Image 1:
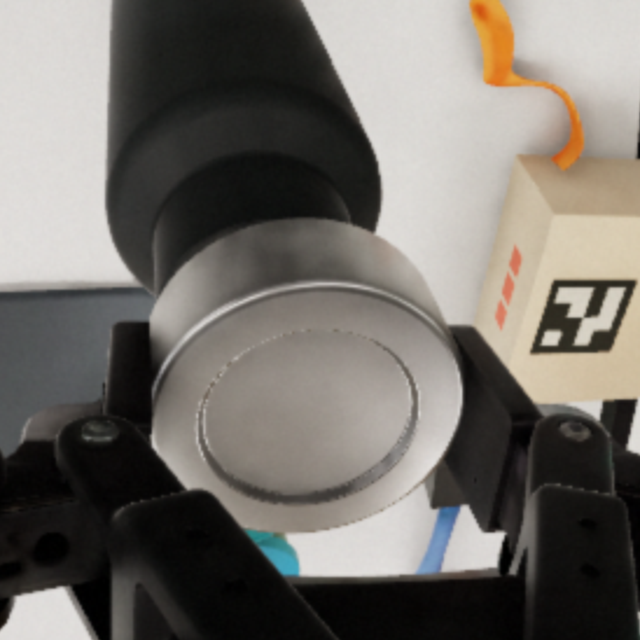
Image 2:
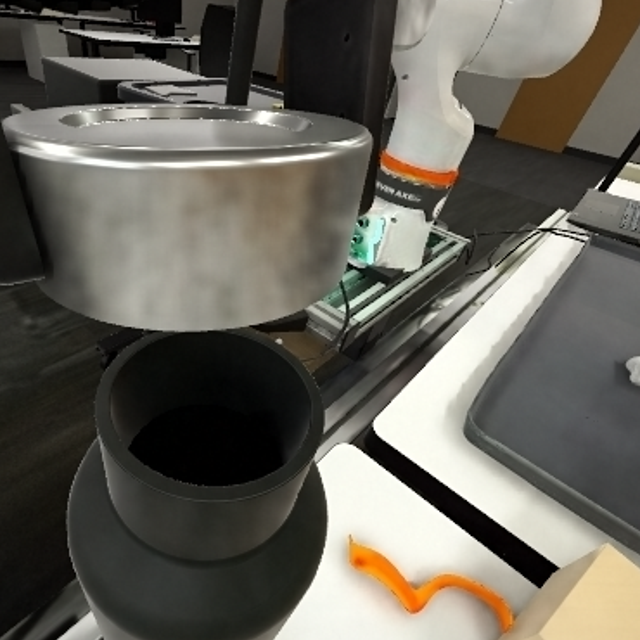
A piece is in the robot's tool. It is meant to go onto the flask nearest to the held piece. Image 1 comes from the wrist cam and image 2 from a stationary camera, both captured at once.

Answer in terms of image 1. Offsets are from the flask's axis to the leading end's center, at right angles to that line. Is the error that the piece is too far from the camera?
No
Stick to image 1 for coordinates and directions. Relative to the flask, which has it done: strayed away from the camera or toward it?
toward
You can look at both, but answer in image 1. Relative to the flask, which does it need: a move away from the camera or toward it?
away
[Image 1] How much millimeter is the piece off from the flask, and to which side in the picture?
3.9 mm to the right
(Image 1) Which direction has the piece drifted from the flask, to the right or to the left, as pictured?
It has drifted to the right.
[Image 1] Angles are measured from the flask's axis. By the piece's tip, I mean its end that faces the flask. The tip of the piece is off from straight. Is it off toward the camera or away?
away
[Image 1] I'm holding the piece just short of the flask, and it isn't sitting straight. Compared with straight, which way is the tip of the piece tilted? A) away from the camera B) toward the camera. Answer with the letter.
A
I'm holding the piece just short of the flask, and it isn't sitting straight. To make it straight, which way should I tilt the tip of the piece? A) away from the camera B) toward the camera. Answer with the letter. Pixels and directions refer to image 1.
B
